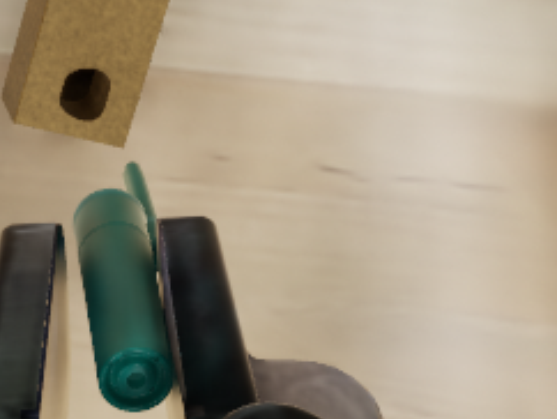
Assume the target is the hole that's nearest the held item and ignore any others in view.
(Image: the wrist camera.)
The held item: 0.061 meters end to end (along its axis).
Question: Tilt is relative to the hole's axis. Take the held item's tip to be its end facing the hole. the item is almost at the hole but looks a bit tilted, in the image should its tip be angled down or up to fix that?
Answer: its tip should be angled down.

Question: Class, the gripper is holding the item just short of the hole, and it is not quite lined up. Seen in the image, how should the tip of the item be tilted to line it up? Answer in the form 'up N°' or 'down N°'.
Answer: down 2°

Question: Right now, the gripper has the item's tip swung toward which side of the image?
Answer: Right

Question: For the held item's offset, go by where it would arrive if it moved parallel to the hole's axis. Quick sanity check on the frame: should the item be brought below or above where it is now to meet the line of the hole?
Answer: Above

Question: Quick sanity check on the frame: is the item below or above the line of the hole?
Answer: Below

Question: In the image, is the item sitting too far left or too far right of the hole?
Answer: Right

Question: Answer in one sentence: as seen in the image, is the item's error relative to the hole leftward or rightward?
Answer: Its error is rightward.

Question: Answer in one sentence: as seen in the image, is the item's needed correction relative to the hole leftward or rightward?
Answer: Its needed correction is leftward.
